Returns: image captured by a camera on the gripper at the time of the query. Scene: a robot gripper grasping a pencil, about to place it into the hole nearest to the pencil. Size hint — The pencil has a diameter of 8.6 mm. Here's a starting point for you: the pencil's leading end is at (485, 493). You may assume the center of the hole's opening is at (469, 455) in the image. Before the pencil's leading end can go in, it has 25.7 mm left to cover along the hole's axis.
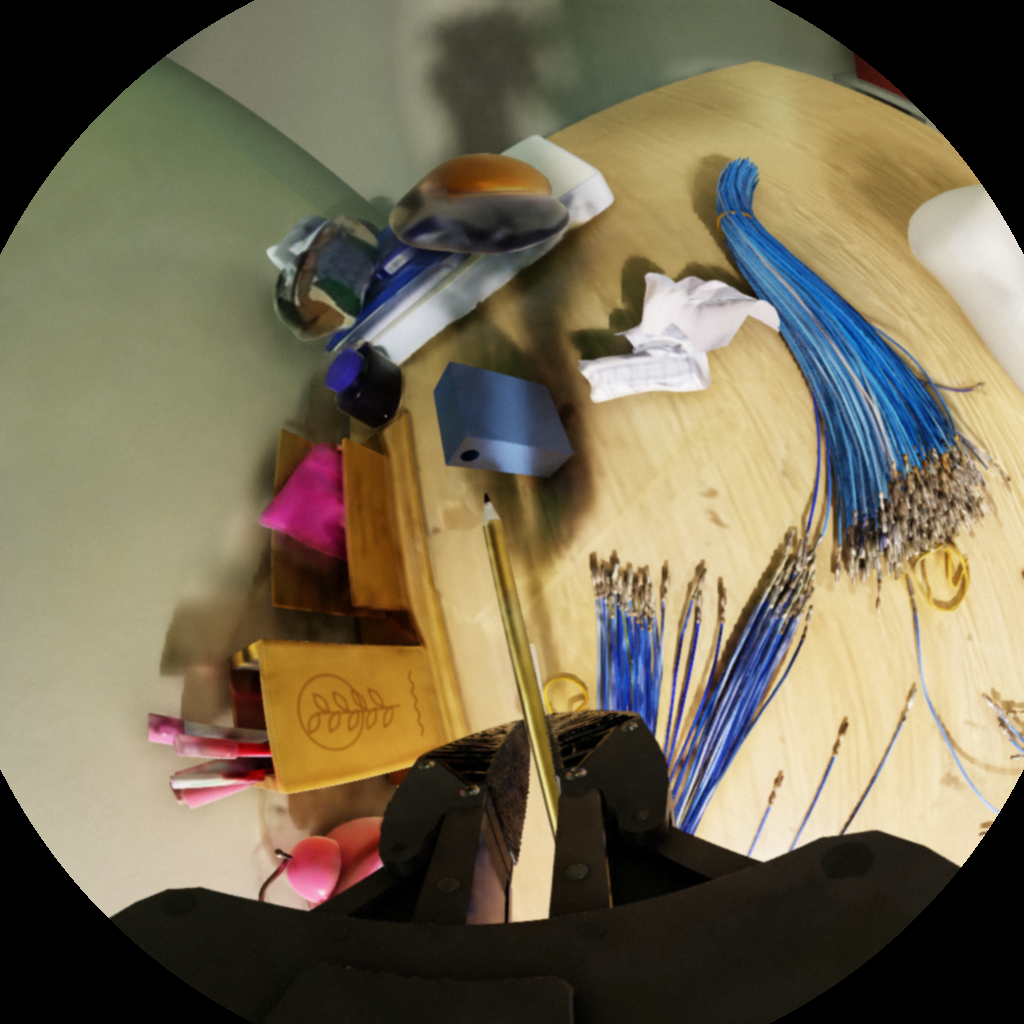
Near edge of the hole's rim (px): (468, 450)
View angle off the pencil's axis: 65 degrees
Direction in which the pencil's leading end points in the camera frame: [-0.21, -0.91, 0.36]
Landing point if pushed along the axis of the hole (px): (474, 447)
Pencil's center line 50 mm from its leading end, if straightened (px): (511, 601)

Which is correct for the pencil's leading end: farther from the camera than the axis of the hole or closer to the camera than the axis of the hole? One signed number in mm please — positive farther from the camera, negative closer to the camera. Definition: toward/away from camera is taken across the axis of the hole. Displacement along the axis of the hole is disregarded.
-6

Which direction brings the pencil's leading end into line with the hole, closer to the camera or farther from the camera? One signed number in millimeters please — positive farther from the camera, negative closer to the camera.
+6

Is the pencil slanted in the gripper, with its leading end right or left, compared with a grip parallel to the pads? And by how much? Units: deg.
0 degrees

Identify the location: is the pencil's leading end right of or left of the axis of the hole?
Right

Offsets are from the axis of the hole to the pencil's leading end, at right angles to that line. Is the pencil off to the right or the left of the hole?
It's off to the right.

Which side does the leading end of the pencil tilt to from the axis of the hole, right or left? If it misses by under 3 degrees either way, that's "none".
none

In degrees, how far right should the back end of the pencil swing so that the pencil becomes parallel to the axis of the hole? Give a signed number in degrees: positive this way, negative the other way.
+1

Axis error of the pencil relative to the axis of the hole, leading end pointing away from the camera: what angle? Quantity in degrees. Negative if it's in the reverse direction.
-4

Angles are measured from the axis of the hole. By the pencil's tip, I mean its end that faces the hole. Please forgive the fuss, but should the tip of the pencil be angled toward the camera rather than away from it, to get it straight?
No
